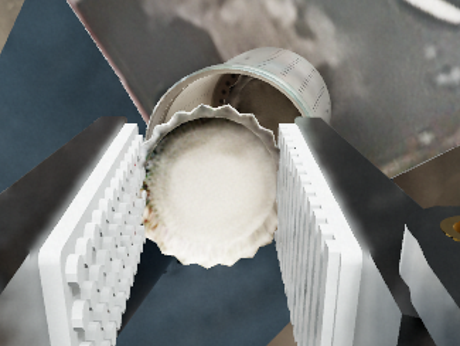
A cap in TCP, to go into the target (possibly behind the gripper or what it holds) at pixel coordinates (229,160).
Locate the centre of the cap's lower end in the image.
[211, 182]
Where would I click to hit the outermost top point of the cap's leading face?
[210, 112]
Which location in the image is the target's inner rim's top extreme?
[229, 68]
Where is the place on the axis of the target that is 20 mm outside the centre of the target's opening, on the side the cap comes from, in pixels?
[204, 191]
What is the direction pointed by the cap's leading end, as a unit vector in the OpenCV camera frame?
[-0.01, -0.35, 0.94]
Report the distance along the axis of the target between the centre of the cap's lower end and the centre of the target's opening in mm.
15.4 mm
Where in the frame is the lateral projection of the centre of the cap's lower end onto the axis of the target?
[211, 183]
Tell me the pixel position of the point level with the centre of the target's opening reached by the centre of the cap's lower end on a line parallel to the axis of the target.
[229, 160]
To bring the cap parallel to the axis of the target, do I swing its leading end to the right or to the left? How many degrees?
right, 14 degrees
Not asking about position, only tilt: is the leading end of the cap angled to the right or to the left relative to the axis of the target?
left
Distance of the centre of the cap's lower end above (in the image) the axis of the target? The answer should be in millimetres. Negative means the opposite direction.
0.1
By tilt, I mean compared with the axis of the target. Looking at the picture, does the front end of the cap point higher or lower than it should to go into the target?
lower
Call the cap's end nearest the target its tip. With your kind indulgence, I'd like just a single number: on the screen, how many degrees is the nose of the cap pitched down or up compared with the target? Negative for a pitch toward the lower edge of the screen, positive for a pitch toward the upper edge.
-4°
